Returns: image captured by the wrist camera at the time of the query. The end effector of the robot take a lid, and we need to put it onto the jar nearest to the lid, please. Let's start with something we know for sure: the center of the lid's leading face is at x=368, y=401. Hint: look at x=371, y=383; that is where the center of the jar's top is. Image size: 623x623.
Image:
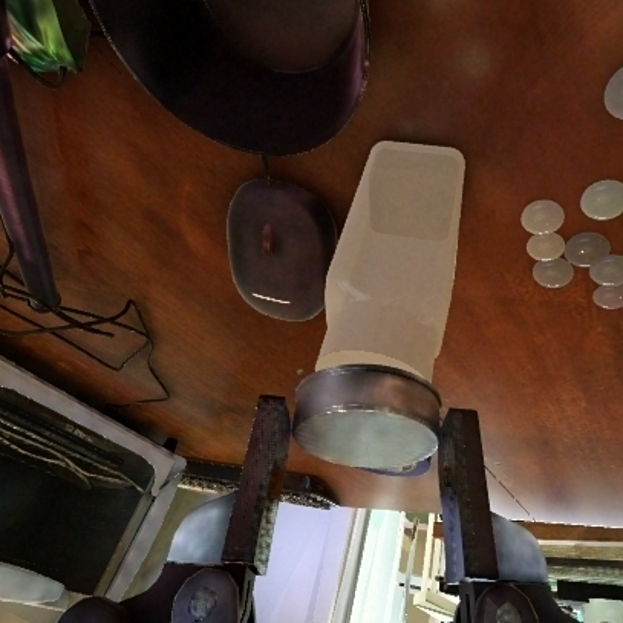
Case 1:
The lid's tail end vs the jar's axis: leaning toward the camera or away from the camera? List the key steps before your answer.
If it were straight, the lid would be seen about 66° from end-on
It's seen about 64° from end-on
Its tail end leans 66 - 64 = 2° toward the camera, so its leading end points away from the camera
So: toward

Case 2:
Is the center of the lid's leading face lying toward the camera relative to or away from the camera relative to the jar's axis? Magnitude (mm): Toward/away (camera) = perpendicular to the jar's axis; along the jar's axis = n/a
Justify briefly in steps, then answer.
Leading end at x=368, y=401, jar at x=371, y=383
Gap along the axis ≈ 8.3 mm
Pushed straight on, it lands at x=373, y=376
Its miss has a component of 6.8 px toward the camera
Scale that way ≈ 1.46 px/mm
Offset = 6.8 / 1.46 = 4.7 mm
So: toward, 4.7 mm

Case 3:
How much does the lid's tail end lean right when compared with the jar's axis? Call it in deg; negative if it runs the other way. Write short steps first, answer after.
Leading end at x=368, y=401
10 mm back along its center line: x=365, y=434
If it were straight, that would be at x=360, y=434
The difference has a component of 5.2 px right
At about 3.54 px/mm, that's 5.2 / 3.54 = 1.5 mm
Its tail end leans asin(1.5 / 10) = 9° that way, so its leading end points left
So: +9
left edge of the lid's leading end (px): x=293, y=394
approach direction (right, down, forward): [0.20, -0.73, 0.65]
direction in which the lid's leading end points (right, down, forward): [0.05, -0.73, 0.68]
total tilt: 9 deg
